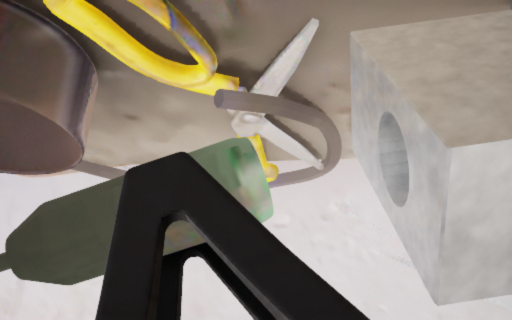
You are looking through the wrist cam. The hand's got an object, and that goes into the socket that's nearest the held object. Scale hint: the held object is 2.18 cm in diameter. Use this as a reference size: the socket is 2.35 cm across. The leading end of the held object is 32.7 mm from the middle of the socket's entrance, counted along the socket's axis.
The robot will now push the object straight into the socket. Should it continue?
Not yet. Swing the object's rear end 10 degrees up in the image and 5 degrees away from the camera, pivoting on its leading end. Then push it straight in.
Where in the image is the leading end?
(260, 176)
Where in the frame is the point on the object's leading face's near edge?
(265, 174)
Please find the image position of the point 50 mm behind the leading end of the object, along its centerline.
(55, 244)
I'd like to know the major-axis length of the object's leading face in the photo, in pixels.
86 px
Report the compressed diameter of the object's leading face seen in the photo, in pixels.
11 px
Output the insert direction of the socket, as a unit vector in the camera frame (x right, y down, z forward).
[0.99, -0.14, 0.04]
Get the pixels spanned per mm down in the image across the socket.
4.1
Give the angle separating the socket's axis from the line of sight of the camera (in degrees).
74 degrees
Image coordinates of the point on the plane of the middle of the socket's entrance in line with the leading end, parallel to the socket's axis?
(392, 157)
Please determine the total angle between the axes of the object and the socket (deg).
11 degrees
